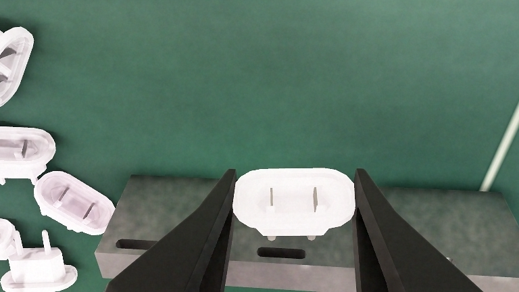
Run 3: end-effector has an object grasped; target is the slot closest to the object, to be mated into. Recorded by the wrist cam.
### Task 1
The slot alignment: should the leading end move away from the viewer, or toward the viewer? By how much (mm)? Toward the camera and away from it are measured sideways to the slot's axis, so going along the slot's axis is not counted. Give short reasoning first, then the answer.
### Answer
Leading end at (291, 237), slot at (281, 252)
Gap along the axis ≈ 13.5 mm
Pushed straight in, it lands at (290, 257)
Its miss has a component of 4.1 px toward the viewer
Scale that way ≈ 1.7 px/mm
Offset = 4.1 / 1.7 = 2.4 mm
=> away, 2.4 mm

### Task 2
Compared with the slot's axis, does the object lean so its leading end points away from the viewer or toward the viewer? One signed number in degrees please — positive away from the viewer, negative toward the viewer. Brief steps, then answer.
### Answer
Leading end at (291, 237)
30 mm back along its center line: (293, 206)
If it were straight, that would be at (294, 187)
The difference has a component of 15.8 px toward the viewer
At about 1.72 px/mm, that's 15.8 / 1.72 = 9.2 mm
Its tail end leans asin(9.2 / 30) = 18° that way, so its leading end points away from the viewer
=> 18

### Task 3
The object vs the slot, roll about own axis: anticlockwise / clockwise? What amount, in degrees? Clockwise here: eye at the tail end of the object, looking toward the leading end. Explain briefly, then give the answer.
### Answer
Across its leading end, its midline runs from (267, 238) to (314, 237)
Matched to the slot, that would run from (267, 236) to (314, 239)
So it's rolled about 4° anticlockwise
=> anticlockwise, 4°

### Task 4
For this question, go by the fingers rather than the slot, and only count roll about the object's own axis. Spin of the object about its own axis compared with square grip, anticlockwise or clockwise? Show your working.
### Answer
Across its leading end, its midline runs from (267, 238) to (314, 237)
Square in the fingers, that would run from (267, 236) to (314, 239)
So it's rolled about 4° anticlockwise
=> anticlockwise
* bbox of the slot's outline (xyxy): [256, 247, 306, 259]
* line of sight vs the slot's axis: 40°
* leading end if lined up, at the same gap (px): (282, 233)
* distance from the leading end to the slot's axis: 4.8 mm
